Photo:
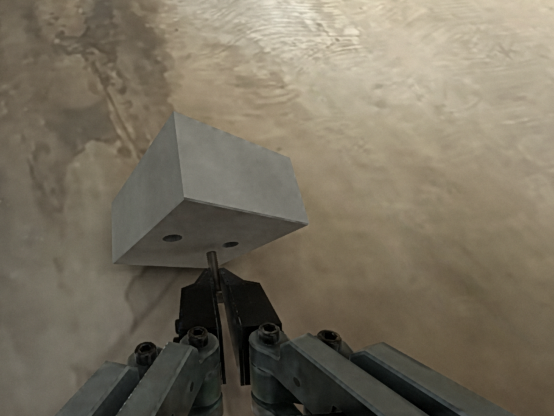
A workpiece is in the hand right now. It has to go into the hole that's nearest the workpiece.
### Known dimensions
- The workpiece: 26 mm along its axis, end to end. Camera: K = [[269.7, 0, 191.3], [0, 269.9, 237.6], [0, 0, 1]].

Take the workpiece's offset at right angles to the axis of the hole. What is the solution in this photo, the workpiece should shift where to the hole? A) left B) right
B
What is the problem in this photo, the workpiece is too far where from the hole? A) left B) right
A
